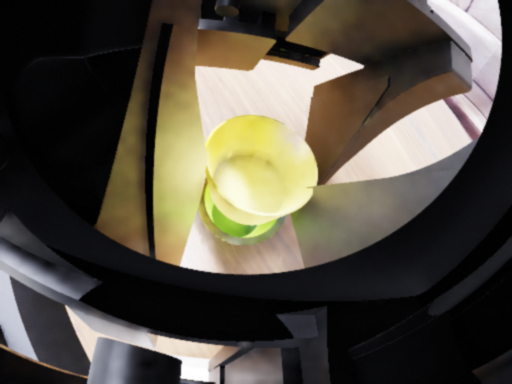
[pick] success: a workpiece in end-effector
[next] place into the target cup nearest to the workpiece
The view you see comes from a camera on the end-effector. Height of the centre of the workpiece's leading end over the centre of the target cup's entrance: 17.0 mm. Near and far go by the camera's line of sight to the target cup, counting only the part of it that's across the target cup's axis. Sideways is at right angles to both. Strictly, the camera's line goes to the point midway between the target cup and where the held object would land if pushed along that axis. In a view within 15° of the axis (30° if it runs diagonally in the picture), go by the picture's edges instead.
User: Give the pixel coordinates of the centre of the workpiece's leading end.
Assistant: [249, 186]
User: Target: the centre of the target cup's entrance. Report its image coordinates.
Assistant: [243, 198]
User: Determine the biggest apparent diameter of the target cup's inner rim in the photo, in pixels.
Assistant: 78 px
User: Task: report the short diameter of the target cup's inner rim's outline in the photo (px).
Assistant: 72 px
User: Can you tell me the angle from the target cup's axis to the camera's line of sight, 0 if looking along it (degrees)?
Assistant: 22°
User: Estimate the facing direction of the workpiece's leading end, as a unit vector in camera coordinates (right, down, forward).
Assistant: [-0.26, 0.42, 0.87]
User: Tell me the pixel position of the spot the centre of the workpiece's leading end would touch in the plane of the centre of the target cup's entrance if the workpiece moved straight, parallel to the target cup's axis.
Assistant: [243, 197]
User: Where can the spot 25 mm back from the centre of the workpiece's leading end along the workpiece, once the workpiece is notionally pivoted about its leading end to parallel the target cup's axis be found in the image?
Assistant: [260, 164]
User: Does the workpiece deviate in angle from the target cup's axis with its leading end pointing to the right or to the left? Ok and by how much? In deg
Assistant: 0°
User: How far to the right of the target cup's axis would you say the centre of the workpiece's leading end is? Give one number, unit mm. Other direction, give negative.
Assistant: 0
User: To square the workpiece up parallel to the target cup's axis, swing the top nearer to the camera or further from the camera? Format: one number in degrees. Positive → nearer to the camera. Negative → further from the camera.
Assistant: 4
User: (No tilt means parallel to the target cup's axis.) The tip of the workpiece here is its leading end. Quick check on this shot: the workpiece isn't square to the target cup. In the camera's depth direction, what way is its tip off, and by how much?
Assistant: Toward the camera, 4°
